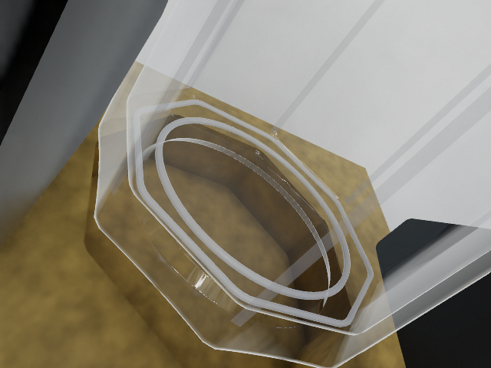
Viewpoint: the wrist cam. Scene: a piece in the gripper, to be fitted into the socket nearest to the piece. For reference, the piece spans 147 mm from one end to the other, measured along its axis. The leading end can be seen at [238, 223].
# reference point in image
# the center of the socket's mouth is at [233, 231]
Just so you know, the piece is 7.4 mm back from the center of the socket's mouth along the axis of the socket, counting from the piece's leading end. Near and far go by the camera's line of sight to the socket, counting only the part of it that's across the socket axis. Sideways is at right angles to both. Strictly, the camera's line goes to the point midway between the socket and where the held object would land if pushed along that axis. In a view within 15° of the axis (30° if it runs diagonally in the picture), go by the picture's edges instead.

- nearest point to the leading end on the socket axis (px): [251, 214]
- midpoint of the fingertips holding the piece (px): [274, 154]
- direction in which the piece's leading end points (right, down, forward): [-0.58, 0.67, 0.46]
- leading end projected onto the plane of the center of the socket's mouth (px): [219, 240]

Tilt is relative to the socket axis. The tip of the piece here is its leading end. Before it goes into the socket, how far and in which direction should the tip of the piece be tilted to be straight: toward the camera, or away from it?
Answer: 7° away from the camera

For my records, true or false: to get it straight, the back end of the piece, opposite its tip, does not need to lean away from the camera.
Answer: True
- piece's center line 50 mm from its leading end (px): [405, 36]

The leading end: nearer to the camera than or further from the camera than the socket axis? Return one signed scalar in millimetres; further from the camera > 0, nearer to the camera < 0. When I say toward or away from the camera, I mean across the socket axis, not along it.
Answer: -5.6

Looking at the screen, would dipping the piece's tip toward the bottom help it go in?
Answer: No
